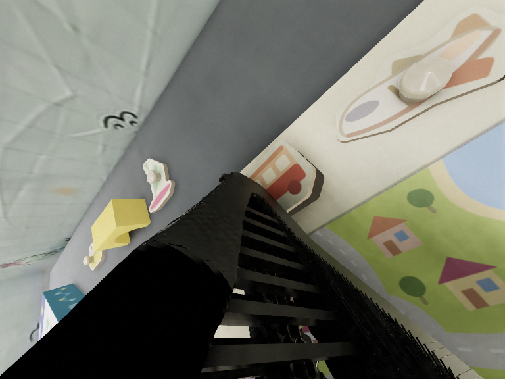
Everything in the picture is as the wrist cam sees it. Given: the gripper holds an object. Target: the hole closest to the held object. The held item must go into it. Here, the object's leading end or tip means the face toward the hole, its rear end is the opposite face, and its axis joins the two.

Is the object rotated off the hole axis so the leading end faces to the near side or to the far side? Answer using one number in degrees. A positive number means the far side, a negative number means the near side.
-9

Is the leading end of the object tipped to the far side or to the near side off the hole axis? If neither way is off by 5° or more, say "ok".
Near side

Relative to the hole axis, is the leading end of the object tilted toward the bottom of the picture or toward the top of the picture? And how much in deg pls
1° down

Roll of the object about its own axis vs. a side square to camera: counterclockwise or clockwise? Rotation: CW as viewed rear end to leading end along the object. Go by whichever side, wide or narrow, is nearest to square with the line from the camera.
Counterclockwise

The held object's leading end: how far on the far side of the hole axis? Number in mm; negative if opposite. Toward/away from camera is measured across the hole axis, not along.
0
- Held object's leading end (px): (256, 201)
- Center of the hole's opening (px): (266, 201)
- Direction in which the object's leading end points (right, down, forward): [0.64, 0.07, 0.76]
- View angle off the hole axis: 25°
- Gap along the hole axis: 11 mm
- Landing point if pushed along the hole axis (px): (265, 201)
